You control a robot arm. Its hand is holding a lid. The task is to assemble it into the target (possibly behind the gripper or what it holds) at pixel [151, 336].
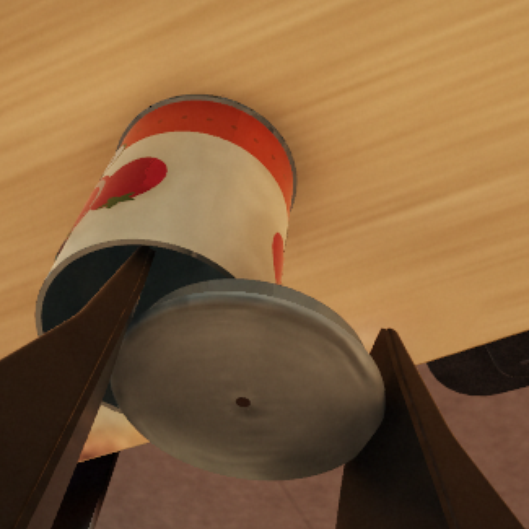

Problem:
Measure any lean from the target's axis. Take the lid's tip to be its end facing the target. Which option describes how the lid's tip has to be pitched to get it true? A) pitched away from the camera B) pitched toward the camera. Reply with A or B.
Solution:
A
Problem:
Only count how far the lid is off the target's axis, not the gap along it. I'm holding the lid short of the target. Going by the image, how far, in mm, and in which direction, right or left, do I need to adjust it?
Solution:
18.5 mm, left
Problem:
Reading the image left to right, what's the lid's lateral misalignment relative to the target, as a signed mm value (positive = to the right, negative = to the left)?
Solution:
+18.5 mm
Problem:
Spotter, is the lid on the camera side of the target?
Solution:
Yes
